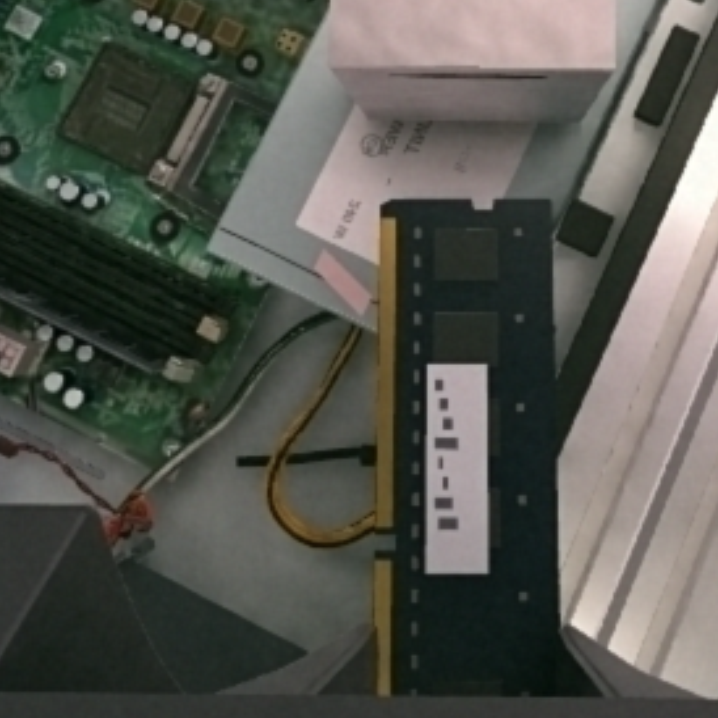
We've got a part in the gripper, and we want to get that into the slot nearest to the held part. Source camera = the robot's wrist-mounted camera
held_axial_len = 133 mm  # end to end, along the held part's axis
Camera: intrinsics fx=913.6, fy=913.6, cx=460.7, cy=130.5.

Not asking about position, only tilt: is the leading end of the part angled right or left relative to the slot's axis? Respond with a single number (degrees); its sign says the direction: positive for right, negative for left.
-1
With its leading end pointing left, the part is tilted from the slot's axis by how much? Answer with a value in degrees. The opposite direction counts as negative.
1
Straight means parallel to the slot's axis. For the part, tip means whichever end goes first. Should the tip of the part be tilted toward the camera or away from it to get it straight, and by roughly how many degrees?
Toward the camera, 3°
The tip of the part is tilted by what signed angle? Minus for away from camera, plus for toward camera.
-3°
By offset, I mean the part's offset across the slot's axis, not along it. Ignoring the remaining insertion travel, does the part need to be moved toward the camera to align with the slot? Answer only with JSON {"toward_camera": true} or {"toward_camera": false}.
{"toward_camera": false}
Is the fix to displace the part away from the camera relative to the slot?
Yes
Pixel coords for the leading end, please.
(465, 199)
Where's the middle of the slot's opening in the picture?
(467, 76)
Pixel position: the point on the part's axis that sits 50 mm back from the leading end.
(466, 500)
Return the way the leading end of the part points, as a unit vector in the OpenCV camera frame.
[0.00, -0.98, 0.20]
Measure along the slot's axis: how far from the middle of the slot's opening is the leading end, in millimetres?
25.3 mm
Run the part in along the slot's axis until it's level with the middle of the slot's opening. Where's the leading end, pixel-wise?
(468, 58)
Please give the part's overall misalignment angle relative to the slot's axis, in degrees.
3°
